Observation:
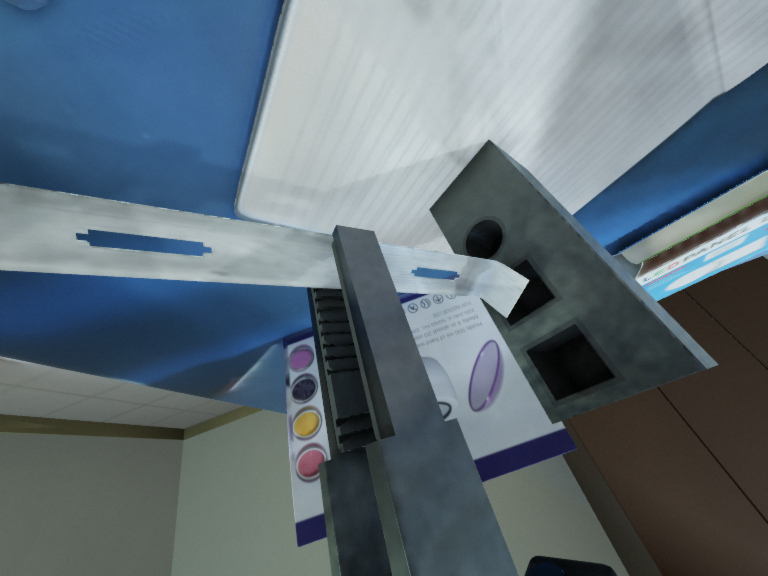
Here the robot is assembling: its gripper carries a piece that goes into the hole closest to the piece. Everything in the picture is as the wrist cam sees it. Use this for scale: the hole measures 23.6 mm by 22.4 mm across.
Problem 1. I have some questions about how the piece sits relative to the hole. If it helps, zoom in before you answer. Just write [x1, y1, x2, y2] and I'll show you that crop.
[390, 130, 630, 370]
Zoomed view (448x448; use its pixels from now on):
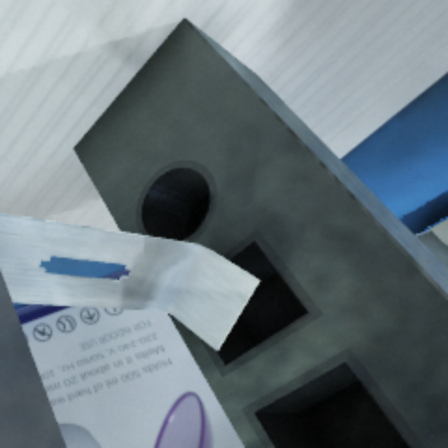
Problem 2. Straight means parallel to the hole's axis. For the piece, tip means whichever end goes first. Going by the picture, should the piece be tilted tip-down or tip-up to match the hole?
tip-down
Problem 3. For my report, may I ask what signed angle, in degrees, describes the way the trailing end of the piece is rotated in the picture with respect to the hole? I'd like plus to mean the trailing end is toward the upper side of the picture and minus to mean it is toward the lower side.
-5.8°
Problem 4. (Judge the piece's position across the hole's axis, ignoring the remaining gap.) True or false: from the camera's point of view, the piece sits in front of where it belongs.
False
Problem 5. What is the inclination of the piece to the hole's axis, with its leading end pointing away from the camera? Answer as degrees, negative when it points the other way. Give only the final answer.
-5.3
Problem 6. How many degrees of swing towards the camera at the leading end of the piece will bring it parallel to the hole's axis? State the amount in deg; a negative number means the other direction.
-5.3
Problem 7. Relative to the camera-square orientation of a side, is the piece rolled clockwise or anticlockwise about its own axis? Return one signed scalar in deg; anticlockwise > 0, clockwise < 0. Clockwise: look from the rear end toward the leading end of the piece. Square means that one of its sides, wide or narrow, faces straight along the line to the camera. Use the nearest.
-27.1
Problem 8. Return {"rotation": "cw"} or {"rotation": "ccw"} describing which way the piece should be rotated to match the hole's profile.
{"rotation": "cw"}
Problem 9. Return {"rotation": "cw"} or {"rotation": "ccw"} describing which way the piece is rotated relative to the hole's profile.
{"rotation": "ccw"}
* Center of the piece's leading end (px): [210, 296]
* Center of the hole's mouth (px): [239, 303]
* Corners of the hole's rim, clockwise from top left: [183, 296], [254, 240], [308, 312], [225, 365]
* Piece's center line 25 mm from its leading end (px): [135, 290]
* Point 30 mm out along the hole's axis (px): [171, 286]
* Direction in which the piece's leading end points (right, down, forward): [0.86, 0.05, 0.52]
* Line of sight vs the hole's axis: 28.0 deg
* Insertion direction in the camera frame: [0.79, 0.13, 0.60]
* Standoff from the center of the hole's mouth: 12.8 mm
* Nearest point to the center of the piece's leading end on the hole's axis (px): [213, 297]
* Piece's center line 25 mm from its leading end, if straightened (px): [147, 280]
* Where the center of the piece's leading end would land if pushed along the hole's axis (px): [237, 303]
